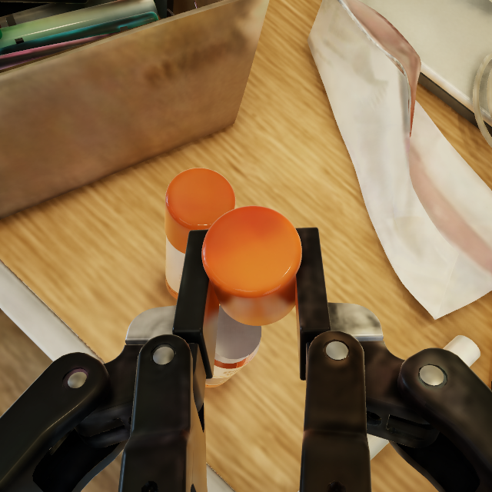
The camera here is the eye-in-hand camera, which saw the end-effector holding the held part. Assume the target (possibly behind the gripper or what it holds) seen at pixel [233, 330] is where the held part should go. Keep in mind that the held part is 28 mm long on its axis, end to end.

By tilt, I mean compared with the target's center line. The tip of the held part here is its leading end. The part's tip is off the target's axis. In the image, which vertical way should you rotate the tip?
Up
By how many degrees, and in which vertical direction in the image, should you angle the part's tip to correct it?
3° up
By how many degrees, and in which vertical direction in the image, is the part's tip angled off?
3° down
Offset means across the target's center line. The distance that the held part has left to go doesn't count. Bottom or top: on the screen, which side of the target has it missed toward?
top
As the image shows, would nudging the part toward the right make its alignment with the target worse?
Yes
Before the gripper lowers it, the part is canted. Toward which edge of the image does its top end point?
Left
